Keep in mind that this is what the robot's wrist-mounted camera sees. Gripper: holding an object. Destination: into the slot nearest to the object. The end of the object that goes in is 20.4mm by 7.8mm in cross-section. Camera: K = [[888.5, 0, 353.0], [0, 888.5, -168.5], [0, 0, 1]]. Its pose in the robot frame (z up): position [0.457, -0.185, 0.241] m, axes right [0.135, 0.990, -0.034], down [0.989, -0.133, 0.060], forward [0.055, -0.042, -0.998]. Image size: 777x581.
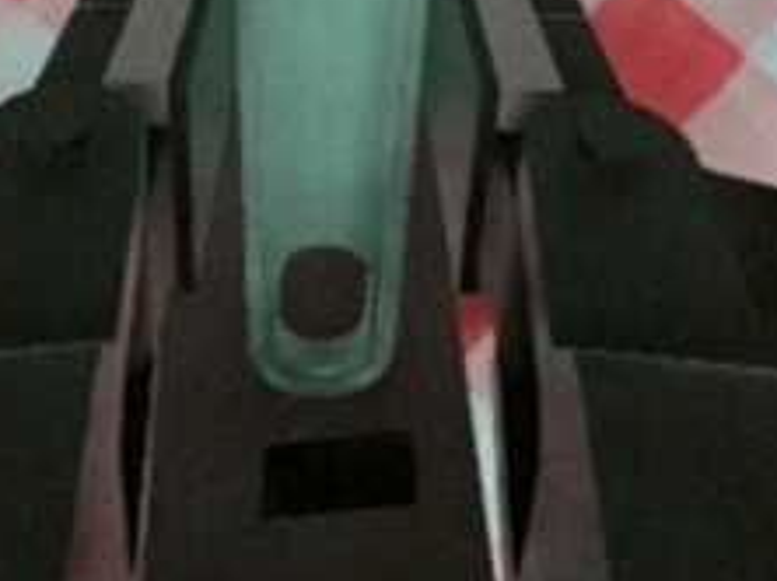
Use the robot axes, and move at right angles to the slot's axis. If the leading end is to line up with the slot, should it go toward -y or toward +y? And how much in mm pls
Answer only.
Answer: 1 mm -y

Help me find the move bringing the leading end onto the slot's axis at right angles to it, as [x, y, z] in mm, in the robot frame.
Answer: [-0.2, -0.7, -0.6]

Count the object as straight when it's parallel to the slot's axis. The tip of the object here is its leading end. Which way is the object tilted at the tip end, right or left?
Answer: Left

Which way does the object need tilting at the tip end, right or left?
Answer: Right

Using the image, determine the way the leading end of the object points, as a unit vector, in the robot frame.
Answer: [0.94, -0.18, -0.31]

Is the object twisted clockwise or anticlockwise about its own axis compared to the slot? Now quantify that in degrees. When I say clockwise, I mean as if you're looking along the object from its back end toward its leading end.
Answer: 0 deg

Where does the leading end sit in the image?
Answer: (320, 373)

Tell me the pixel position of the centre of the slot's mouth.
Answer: (338, 473)

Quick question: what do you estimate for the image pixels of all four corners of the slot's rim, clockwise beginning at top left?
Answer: (264, 444), (412, 428), (418, 504), (258, 521)

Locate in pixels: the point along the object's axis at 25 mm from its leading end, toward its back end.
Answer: (324, 241)

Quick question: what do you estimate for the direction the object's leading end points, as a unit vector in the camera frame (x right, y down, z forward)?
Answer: [-0.04, 0.93, 0.36]

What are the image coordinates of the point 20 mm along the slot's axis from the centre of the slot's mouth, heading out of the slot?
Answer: (318, 382)

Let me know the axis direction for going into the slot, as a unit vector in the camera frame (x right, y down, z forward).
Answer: [0.14, 0.92, 0.36]

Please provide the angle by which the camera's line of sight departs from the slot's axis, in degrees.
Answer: 34

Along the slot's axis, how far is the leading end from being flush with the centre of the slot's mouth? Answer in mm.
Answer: 23 mm

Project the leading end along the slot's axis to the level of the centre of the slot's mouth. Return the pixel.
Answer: (342, 477)

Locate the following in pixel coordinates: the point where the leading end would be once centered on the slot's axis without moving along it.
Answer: (315, 370)

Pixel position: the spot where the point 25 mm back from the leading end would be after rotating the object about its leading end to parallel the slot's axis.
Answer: (291, 243)
